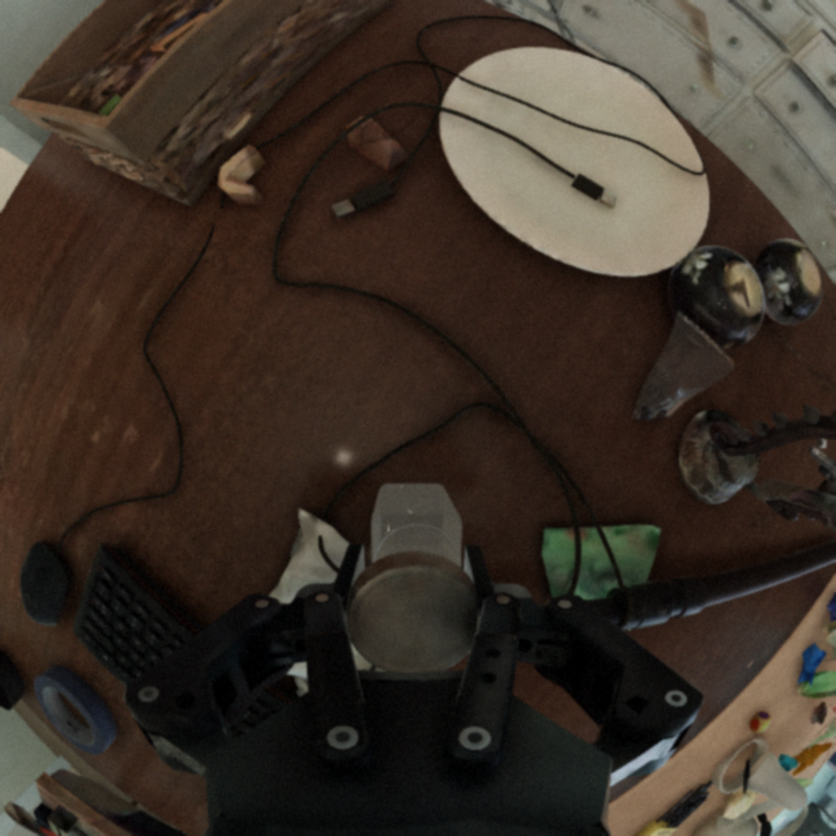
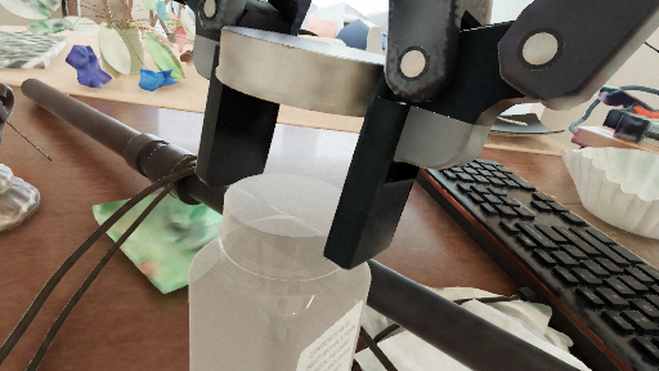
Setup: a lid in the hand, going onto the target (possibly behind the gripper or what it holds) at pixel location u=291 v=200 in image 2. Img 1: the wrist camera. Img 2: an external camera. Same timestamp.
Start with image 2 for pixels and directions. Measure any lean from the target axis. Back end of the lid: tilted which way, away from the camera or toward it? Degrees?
Away from the camera, 2°
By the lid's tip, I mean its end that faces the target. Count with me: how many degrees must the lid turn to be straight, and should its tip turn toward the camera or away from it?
2 degrees, away from the camera.
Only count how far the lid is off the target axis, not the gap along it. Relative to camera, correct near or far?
Far
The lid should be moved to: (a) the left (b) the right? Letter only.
a
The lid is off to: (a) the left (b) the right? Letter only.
b
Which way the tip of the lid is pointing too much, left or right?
It points too much to the left.
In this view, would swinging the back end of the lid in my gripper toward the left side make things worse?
No
